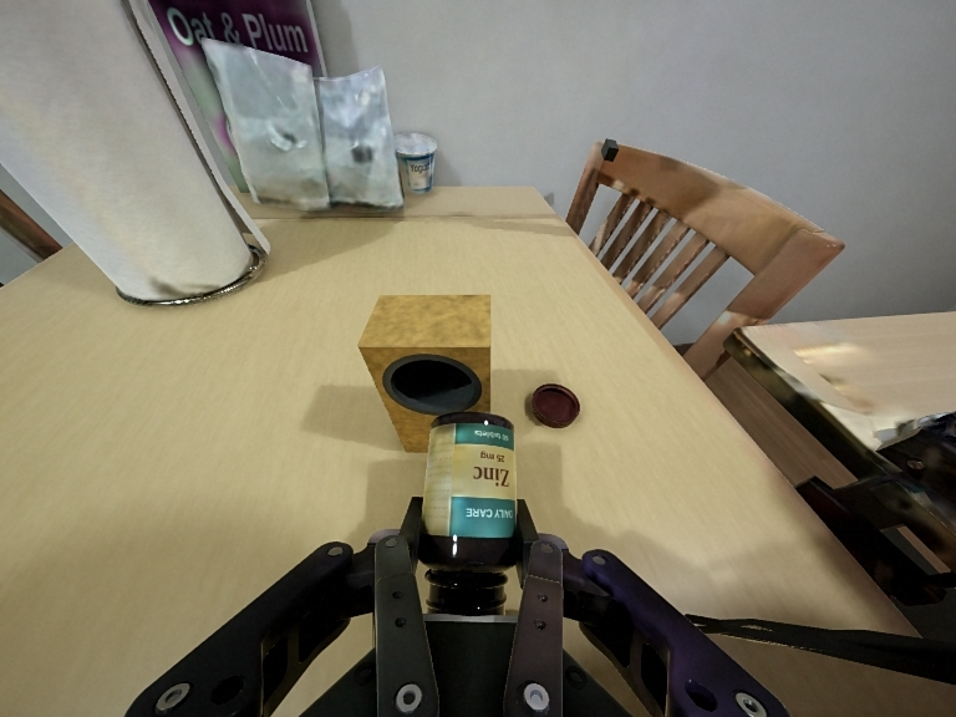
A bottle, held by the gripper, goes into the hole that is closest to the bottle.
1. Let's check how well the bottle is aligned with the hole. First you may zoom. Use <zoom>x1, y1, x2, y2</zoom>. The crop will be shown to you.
<zoom>260, 360, 610, 710</zoom>
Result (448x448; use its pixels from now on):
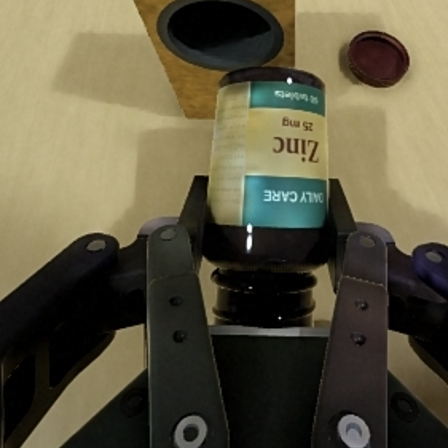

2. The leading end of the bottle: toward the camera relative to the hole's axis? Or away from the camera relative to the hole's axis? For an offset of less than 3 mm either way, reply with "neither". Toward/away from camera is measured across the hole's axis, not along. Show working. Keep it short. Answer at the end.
Leading end at (272,80), hole at (220,36)
Gap along the axis ≈ 14.5 mm
Pushed straight in, it lands at (274,53)
Its miss has a component of 11.2 px away from the camera
Scale that way ≈ 1.29 px/mm
Offset = 11.2 / 1.29 = 8.7 mm
So: Away

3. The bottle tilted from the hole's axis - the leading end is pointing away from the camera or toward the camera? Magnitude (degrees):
15° toward

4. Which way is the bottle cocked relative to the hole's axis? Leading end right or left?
Left

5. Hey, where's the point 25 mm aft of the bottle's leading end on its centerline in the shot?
(270,139)

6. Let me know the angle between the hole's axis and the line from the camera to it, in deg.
53

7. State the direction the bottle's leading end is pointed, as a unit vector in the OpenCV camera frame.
[0.03, -0.88, 0.47]

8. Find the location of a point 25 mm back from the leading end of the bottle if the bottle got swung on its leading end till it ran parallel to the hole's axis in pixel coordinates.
(269,134)

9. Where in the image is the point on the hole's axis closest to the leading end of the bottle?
(216,63)
